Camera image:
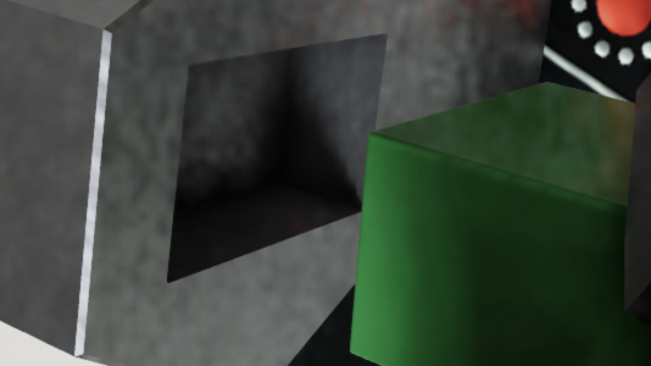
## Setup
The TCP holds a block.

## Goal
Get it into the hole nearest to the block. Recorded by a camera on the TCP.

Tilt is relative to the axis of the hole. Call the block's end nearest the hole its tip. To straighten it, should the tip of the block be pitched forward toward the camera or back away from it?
The tip should be pitched forward toward the camera.
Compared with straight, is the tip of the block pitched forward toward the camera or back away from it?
The tip is pitched back away from the camera.
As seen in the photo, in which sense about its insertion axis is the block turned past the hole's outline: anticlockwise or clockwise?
anticlockwise
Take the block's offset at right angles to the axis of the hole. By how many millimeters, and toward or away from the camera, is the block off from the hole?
4 mm away from the camera.
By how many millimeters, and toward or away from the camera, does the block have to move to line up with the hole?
4 mm toward the camera.
